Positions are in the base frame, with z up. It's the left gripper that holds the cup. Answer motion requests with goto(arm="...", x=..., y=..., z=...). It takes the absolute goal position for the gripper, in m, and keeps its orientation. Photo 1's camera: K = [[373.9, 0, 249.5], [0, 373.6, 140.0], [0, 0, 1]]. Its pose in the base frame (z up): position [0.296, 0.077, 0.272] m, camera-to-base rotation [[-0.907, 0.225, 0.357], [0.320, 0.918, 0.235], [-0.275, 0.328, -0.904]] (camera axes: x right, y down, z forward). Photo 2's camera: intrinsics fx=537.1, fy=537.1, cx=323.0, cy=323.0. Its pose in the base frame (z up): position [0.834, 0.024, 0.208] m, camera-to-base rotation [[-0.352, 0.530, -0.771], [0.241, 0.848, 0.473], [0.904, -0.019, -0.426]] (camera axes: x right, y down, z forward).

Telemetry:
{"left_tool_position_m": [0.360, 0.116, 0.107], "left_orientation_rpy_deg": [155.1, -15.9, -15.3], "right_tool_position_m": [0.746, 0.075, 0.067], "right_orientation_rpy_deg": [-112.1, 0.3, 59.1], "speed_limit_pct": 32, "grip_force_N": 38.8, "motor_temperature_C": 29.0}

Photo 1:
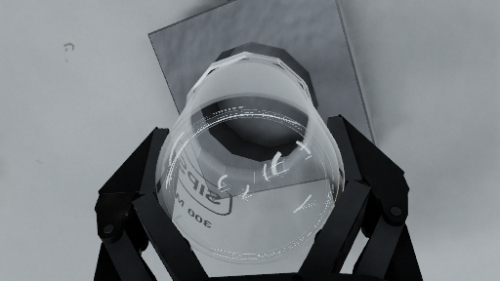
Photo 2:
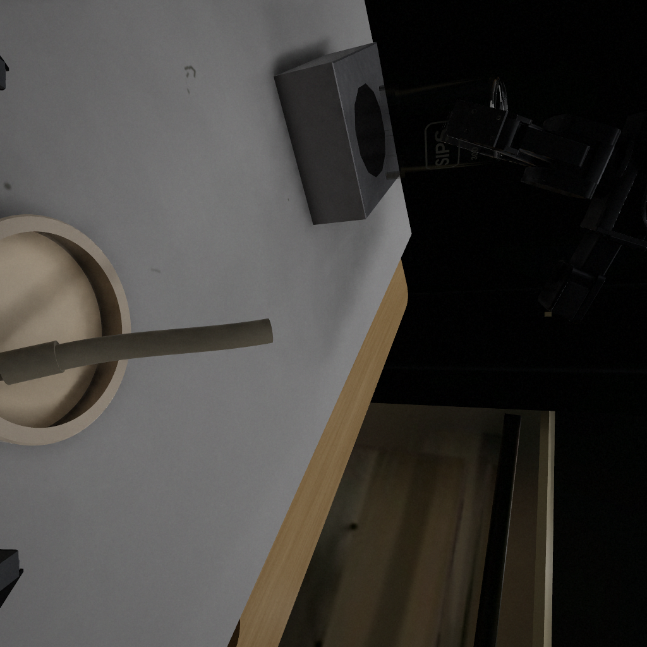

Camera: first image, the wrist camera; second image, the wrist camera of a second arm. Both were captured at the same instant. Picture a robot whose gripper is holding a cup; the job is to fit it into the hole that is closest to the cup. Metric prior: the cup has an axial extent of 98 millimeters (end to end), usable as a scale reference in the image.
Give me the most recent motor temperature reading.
29.0 C
